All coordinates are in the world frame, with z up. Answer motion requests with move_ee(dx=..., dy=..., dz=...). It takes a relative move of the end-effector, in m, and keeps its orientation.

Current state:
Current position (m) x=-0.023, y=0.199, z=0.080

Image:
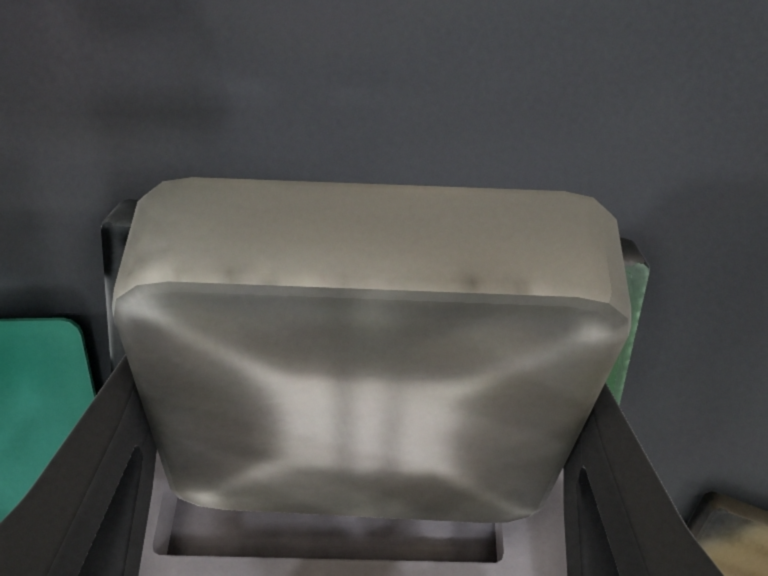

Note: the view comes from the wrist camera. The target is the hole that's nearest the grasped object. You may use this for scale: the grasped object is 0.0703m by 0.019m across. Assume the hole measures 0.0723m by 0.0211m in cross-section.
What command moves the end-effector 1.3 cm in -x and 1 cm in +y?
move_ee(dx=-0.013, dy=0.010, dz=0.000)
